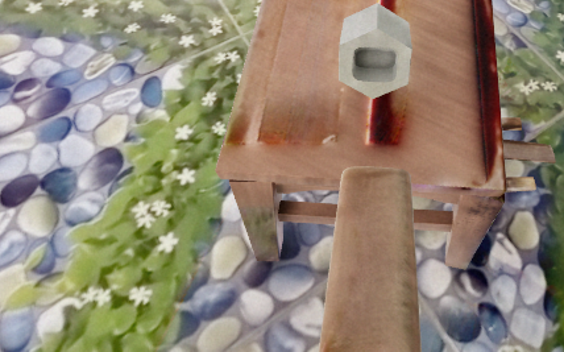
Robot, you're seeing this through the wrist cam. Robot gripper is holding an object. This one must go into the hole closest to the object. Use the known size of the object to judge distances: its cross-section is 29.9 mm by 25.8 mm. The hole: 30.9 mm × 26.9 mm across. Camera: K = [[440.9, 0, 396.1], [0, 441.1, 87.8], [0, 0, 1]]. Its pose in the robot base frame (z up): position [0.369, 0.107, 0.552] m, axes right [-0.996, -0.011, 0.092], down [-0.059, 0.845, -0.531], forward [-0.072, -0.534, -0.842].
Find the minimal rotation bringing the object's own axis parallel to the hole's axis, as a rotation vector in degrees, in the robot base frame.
[0, 0, 1]
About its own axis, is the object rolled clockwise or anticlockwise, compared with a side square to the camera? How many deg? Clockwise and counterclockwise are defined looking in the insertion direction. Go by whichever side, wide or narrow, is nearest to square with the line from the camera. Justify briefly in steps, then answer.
Across its leading end, its midline runs from [345, 183] to [406, 186]
Square to the camera, that would run from [345, 184] to [406, 185]
So it's rolled about 2° clockwise
Answer: Clockwise, 2°
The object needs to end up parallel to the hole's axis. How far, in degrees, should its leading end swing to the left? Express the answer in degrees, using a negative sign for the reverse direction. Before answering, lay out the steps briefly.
Leading end at [375, 184]
50 mm back along its center line: [372, 288]
If it were straight, that would be at [374, 289]
The difference has a component of 2.2 px to the left
At about 2.93 px/mm, that's 2.2 / 2.93 = 0.8 mm
Its back end leans asin(0.8 / 50) = 1° that way, so its leading end points to the right
Answer: 1
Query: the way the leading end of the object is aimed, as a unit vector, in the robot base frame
[-0.02, -0.90, -0.44]
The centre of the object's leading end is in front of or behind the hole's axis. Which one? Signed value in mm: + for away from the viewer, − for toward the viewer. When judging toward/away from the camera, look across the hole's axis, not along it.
-9.7
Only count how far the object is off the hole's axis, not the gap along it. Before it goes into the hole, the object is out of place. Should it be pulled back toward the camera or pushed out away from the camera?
Pushed out
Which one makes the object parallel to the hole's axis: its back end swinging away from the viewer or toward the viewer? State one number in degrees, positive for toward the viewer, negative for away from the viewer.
0
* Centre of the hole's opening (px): [374, 65]
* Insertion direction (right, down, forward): [-0.03, -0.53, 0.85]
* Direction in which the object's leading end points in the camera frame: [-0.02, -0.52, 0.85]
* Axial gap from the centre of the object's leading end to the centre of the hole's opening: 126.0 mm
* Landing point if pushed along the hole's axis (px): [377, 52]
